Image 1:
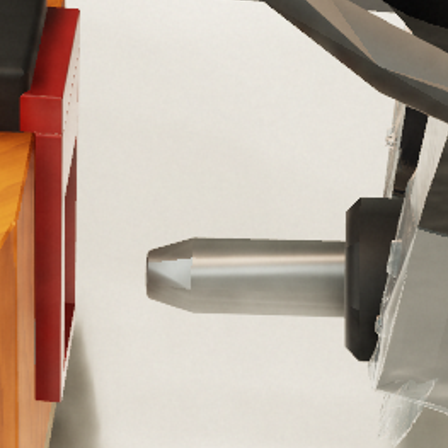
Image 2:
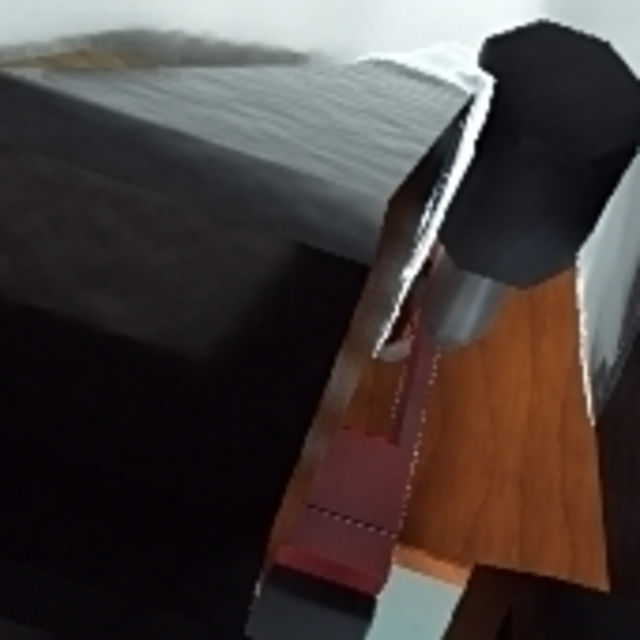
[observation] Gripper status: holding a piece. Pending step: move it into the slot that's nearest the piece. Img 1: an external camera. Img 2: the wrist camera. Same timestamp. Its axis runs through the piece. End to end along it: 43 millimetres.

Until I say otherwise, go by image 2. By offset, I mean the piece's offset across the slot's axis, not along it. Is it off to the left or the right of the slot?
right
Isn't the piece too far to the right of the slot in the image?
Yes
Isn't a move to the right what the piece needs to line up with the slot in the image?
No
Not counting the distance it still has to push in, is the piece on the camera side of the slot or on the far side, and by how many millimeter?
On the camera side, 2.5 mm.
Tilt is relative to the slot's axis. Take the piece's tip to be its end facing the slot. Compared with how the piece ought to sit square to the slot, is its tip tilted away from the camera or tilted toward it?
Away from the camera
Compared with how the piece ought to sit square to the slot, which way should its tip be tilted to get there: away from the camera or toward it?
Toward it
